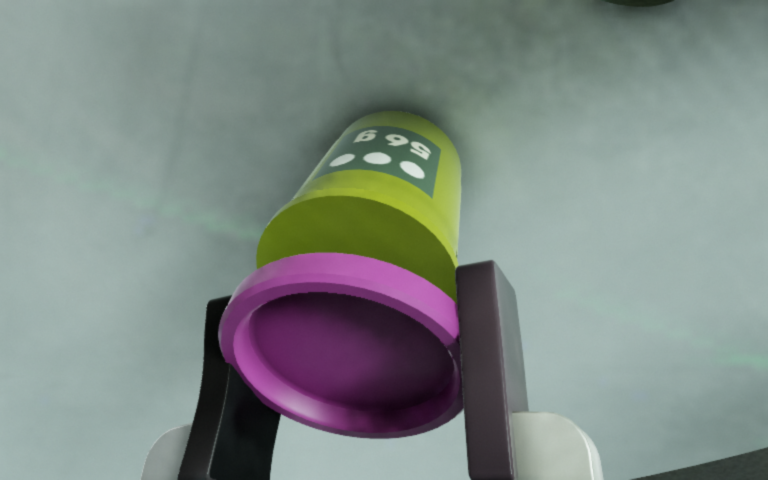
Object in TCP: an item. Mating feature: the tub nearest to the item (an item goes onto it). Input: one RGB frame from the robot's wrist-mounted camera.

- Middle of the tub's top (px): (355, 282)
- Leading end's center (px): (352, 344)
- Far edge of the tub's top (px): (336, 347)
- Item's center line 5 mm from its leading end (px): (347, 364)
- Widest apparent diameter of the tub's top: 208 px
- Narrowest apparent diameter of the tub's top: 150 px
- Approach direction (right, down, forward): [0.17, -0.61, 0.77]
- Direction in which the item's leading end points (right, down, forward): [0.16, -0.67, 0.73]
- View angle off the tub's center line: 44°
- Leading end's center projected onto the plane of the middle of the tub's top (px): (371, 278)
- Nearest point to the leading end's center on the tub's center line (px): (334, 347)
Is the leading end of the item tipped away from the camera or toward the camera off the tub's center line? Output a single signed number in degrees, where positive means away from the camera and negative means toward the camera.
-4
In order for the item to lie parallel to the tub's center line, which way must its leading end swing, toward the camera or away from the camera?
Away
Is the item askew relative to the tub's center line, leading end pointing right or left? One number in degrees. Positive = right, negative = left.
-2
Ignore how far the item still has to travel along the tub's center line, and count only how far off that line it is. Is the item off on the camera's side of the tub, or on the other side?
the camera's side
